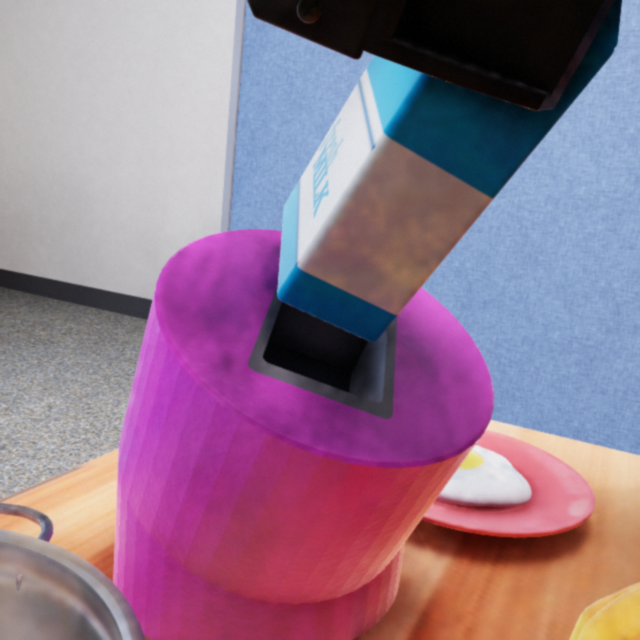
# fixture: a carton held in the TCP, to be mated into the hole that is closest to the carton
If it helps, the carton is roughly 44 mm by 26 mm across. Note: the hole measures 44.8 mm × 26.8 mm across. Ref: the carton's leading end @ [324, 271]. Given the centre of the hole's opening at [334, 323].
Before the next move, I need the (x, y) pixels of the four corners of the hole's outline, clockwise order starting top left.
[296, 260], [389, 296], [382, 404], [261, 360]
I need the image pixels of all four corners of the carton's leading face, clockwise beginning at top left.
[281, 207], [362, 248], [375, 347], [274, 301]
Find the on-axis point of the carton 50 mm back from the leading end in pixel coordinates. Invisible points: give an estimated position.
[446, 94]
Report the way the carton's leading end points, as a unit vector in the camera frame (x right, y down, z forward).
[-0.50, 0.69, 0.52]
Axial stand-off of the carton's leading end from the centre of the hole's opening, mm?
5 mm
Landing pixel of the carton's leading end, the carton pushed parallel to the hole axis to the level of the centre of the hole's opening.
[317, 287]
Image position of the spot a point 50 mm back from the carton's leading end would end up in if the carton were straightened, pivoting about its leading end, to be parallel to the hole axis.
[407, 73]
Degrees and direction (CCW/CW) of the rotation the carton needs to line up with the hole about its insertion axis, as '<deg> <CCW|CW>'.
9 CW
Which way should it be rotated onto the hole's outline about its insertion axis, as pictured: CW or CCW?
CW
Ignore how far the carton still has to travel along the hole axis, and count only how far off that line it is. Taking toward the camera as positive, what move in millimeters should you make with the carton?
13 mm
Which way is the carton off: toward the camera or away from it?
Away from the camera, 13 mm.
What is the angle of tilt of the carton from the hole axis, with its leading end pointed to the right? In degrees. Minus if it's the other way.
-11
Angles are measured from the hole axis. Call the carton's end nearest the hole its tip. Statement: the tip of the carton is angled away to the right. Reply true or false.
false
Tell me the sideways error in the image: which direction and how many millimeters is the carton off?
Left, 7 mm
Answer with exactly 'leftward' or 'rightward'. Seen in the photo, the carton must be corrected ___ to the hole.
rightward
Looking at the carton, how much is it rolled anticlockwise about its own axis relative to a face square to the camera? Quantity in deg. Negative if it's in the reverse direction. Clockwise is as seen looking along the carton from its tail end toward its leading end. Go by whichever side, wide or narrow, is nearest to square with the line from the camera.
19
